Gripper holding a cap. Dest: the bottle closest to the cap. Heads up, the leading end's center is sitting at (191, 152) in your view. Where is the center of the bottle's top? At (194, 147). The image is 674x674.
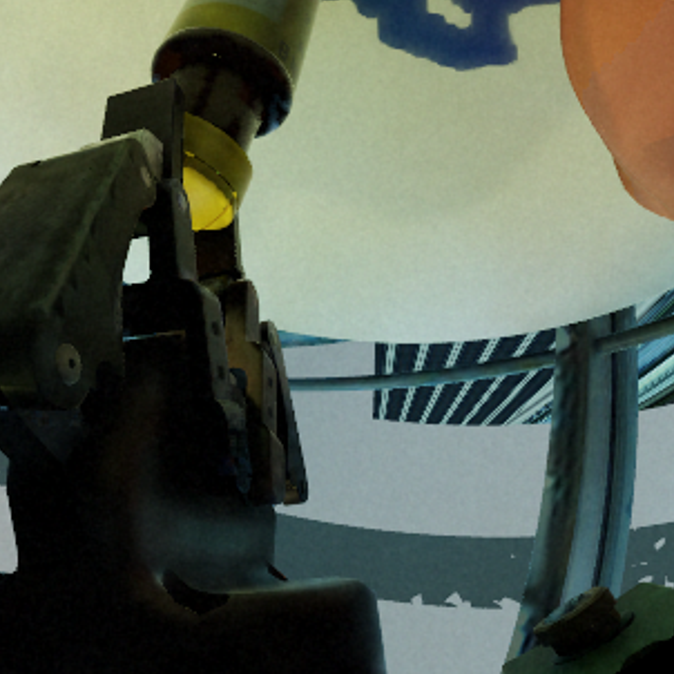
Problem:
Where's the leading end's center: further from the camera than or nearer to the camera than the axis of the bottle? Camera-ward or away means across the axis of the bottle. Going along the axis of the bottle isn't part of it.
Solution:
Nearer
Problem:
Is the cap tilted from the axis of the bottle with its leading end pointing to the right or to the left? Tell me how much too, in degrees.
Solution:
5 deg right
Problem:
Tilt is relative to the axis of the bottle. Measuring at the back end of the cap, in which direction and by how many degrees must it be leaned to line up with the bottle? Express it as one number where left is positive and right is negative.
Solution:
-5°
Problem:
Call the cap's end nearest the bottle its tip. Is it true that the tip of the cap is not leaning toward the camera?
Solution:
No
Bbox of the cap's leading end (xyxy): [133, 107, 252, 191]
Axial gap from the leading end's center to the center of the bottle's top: 3.2 mm
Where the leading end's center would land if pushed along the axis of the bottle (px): (195, 144)
